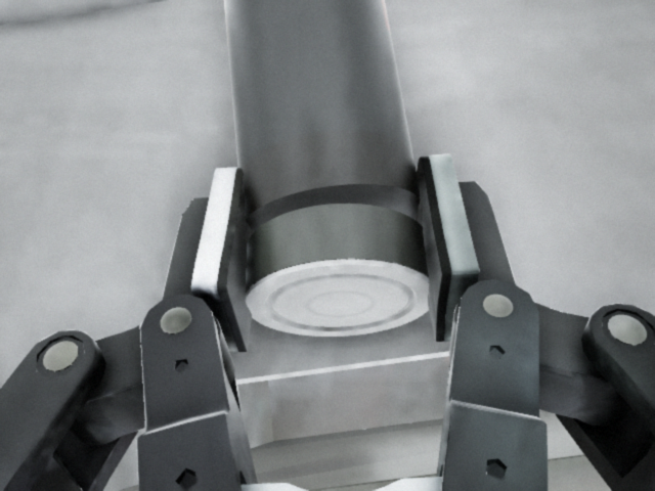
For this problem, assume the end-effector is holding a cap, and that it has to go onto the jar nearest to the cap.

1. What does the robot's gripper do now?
Tilt the cap's tail end 4° right and 11° away from the camera, pivoting on its leading end. Move the cap 1 mm toward the camera. Then push it straight on.
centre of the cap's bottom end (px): (337, 251)
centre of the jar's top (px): (333, 220)
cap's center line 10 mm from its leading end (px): (339, 293)
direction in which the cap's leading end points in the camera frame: [-0.04, -0.88, 0.46]
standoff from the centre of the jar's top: 7 mm
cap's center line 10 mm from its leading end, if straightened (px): (343, 295)
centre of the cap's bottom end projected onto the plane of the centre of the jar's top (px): (333, 221)
